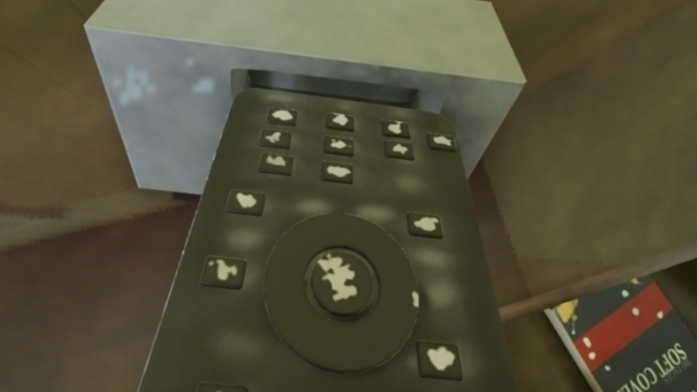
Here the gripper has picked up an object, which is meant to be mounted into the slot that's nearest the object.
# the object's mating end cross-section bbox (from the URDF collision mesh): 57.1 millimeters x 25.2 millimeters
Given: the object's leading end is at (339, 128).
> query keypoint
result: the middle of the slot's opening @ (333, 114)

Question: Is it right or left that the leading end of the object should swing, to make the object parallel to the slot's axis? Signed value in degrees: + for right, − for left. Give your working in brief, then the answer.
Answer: Leading end at (339, 128)
50 mm back along its center line: (331, 320)
If it were straight, that would be at (332, 322)
The difference has a component of 0.5 px left
At about 5.26 px/mm, that's 0.5 / 5.26 = 0.1 mm
Its rear end leans asin(0.1 / 50) = 0° that way
Answer: 0

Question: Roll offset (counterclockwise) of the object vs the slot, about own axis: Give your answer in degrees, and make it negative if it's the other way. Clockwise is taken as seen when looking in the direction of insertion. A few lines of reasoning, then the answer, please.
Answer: Across its leading end, its midline runs from (244, 115) to (431, 140)
Matched to the slot, that would run from (244, 116) to (432, 139)
So it's rolled about 1° clockwise
Answer: -1

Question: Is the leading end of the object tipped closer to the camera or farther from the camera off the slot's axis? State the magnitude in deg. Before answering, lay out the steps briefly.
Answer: If it were straight, the object would be seen about 48° from end-on
It's seen about 47° from end-on
Its rear end leans 48 - 47 = 1° closer to the camera, so its leading end points farther from the camera
Answer: 1° farther

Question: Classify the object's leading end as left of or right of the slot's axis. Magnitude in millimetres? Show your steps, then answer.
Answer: Leading end at (339, 128), slot at (333, 114)
Gap along the axis ≈ 7.4 mm
Pushed straight in, it lands at (340, 109)
Its miss has a component of 6.2 px right
Scale that way ≈ 3.4 px/mm
Offset = 6.2 / 3.4 = 1.8 mm
Answer: 1.8 mm right

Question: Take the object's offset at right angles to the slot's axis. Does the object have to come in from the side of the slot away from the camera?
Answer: No
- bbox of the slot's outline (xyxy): [229, 65, 448, 155]
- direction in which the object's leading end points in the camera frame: [0.05, -0.67, 0.74]
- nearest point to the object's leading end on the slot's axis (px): (332, 133)
